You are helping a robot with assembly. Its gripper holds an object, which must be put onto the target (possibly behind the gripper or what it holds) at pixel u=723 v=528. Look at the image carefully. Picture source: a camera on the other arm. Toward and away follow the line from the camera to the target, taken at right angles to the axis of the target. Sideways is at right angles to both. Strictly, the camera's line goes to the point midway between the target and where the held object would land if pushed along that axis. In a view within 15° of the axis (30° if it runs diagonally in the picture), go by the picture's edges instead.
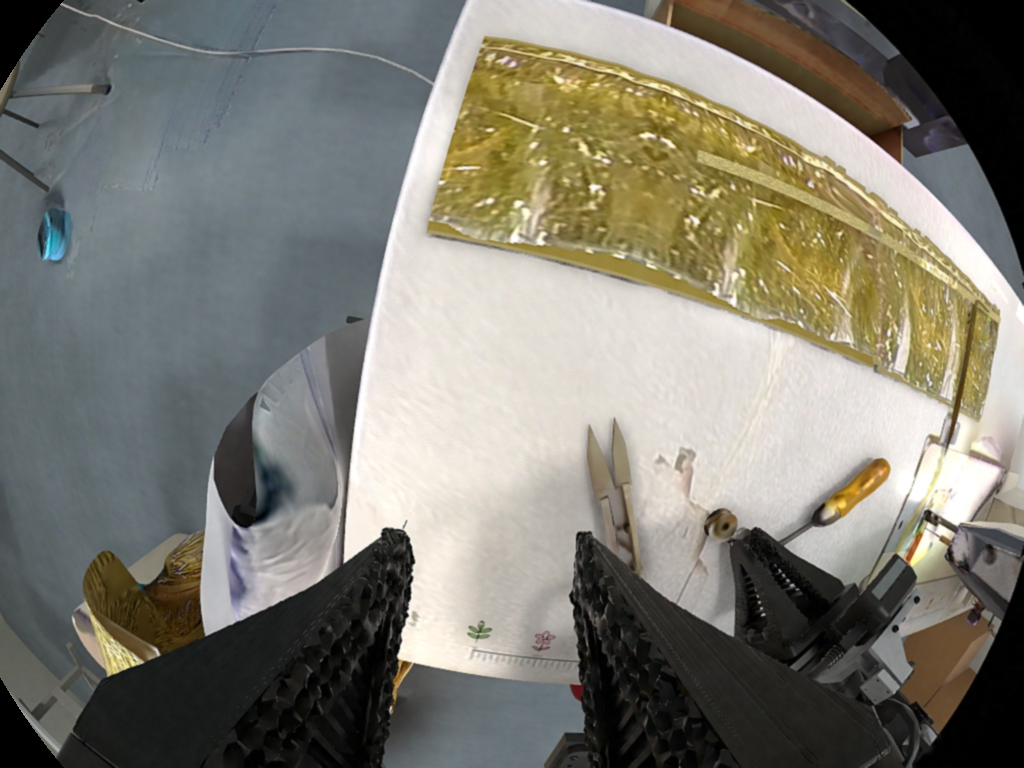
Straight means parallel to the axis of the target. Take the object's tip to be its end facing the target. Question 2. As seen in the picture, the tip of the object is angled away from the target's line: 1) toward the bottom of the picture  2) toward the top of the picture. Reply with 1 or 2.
1
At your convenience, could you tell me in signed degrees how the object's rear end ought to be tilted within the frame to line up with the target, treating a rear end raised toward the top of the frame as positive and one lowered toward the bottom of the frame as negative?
-12°
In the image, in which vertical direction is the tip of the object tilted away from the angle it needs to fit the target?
Down
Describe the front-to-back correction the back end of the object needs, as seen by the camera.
Leaning toward the camera
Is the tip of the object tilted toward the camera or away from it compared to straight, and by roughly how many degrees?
Toward the camera, 6°
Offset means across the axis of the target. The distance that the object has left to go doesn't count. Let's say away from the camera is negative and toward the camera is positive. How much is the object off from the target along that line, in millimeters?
-13 mm
